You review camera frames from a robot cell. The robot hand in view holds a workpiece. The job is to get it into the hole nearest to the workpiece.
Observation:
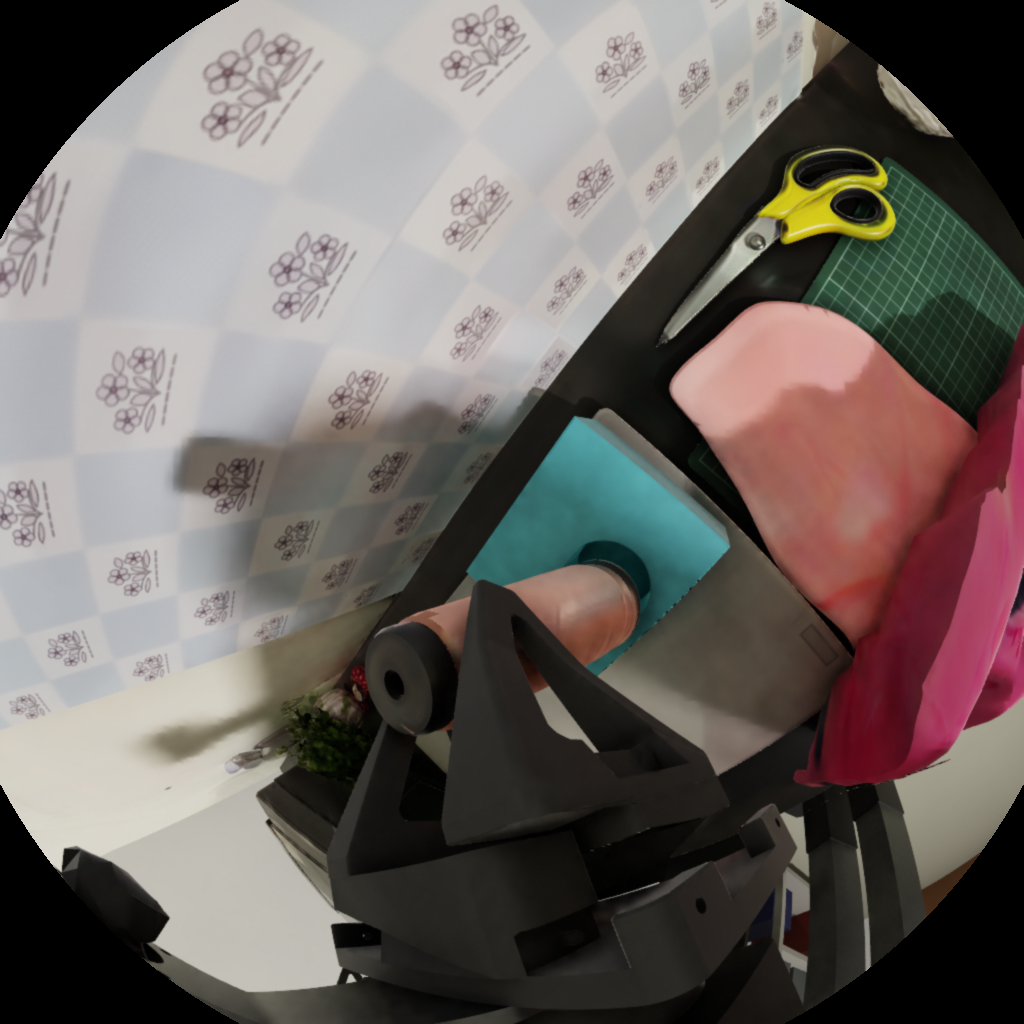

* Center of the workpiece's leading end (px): (597, 605)
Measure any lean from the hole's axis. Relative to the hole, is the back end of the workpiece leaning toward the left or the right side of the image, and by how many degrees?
Toward the left side, 11 degrees
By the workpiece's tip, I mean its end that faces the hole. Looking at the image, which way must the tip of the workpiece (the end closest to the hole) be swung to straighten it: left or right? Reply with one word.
left
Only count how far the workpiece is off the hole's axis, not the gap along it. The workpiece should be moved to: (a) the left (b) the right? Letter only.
b
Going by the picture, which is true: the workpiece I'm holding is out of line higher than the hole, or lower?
lower
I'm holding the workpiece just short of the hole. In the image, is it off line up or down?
down
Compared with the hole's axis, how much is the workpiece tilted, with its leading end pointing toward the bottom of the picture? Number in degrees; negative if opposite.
10
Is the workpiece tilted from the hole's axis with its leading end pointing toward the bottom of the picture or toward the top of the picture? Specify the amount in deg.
Down, 10°
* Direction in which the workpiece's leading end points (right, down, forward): [0.60, 0.02, 0.80]
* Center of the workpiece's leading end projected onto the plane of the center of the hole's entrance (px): (601, 600)
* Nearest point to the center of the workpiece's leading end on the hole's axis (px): (600, 591)
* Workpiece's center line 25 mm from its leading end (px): (574, 615)
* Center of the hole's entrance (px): (603, 586)
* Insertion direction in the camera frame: [0.45, -0.17, 0.88]
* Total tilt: 15°
